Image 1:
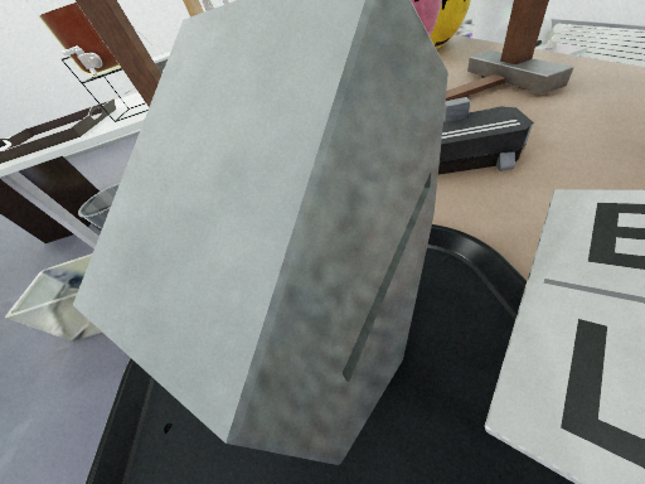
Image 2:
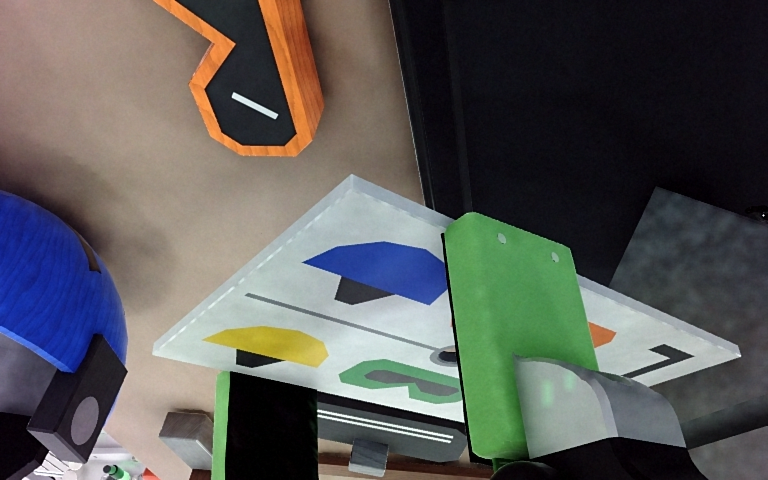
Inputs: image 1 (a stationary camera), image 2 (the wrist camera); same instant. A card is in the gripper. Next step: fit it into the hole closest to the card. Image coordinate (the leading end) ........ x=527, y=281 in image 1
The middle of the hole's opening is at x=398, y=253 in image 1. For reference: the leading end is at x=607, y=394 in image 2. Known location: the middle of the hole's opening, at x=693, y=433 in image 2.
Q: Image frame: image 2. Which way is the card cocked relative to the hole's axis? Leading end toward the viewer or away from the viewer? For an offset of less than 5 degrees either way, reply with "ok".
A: away

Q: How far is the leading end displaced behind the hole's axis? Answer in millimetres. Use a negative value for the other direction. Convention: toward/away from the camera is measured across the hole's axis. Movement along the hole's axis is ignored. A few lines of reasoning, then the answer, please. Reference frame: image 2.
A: Image 2: leading end at x=607, y=394, hole at x=693, y=433
Image 1: leading end at x=527, y=281, hole at x=398, y=253
Let g be the gap along the axis, d the offset away from image 2's camera, and s the offset downward in image 2
s ≈ 0.4 mm
In image 2 it looks 21.9 mm out along the axis: 0.68 g + 0.74 d = 21.9
In image 1 it looks 31.1 mm out along the axis: 0.98 g + 0.2 d - 0.05 s = 31.1
Solving: g = 31.7 mm, d = 0.5 mm
Answer: +0.5

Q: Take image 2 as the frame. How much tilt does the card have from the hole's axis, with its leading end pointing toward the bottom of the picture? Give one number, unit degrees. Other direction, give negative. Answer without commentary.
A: -6

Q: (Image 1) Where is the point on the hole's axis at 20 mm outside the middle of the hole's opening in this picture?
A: x=473, y=270

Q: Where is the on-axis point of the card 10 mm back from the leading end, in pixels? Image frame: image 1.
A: x=585, y=293

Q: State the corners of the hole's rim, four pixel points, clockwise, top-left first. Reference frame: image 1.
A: x=431, y=169, x=430, y=187, x=348, y=383, x=342, y=373

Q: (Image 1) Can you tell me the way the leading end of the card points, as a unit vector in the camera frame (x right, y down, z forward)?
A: [-0.70, -0.15, 0.69]

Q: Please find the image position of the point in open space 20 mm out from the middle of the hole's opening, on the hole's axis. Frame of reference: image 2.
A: x=642, y=408

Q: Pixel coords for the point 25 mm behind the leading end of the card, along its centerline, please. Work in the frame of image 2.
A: x=546, y=376

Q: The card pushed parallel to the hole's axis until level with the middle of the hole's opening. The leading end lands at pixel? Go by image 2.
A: x=691, y=434

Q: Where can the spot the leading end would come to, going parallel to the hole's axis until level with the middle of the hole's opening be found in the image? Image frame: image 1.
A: x=399, y=251

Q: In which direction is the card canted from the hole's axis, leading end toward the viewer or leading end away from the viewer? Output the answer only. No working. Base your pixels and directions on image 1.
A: away

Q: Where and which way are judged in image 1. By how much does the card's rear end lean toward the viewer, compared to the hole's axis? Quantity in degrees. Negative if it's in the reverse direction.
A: +15
